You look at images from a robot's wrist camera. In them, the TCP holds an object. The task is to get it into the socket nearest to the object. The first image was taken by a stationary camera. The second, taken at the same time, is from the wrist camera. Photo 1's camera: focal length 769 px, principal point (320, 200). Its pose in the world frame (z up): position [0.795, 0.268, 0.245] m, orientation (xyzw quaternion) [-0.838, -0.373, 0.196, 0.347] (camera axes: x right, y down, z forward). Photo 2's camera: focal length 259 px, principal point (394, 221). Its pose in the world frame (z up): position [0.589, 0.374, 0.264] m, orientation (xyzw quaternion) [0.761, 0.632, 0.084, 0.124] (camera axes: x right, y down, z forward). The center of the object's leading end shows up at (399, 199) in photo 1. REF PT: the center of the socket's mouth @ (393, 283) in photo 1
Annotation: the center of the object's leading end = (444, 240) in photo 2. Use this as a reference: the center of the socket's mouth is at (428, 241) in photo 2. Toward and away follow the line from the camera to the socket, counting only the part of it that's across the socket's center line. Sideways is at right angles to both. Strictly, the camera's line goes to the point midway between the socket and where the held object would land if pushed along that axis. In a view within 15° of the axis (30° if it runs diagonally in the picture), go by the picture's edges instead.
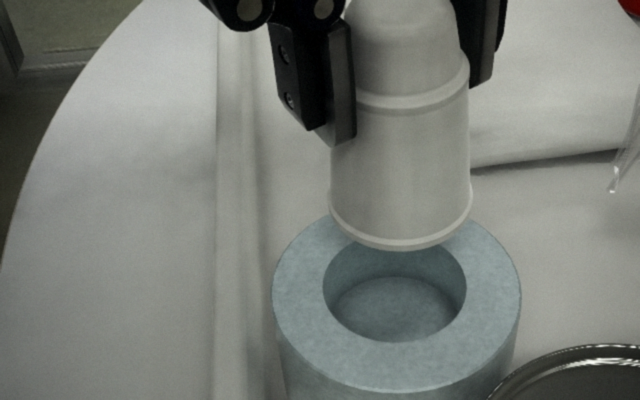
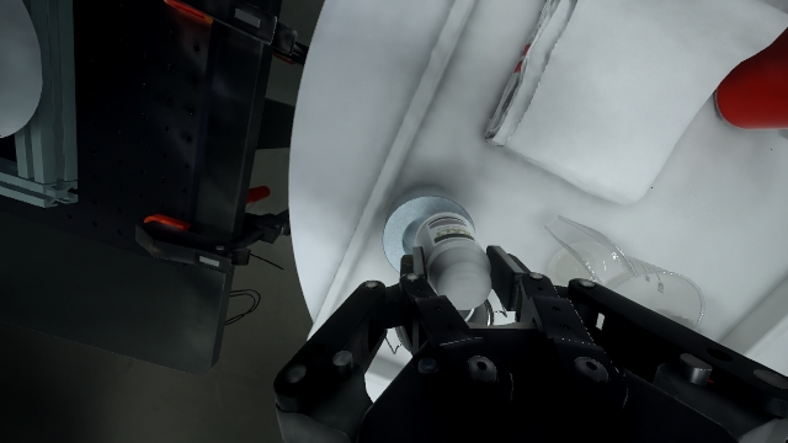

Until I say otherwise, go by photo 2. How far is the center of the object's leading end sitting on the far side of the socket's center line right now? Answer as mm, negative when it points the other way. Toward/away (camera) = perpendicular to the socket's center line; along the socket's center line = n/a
-6.8
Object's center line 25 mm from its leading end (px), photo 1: (399, 138)
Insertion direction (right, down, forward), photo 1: [0.07, 0.73, 0.68]
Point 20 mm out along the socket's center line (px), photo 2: (431, 250)
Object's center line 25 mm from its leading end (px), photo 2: (450, 253)
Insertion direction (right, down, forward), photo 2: [0.03, -0.29, 0.96]
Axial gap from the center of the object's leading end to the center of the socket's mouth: 24.7 mm
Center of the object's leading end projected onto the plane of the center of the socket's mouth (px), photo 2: (440, 229)
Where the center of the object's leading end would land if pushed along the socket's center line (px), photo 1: (399, 252)
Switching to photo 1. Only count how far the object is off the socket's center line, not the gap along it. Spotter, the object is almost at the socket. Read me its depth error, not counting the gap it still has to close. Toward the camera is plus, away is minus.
-14.1 mm
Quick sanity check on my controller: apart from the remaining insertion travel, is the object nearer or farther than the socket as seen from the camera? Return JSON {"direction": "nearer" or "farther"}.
{"direction": "farther"}
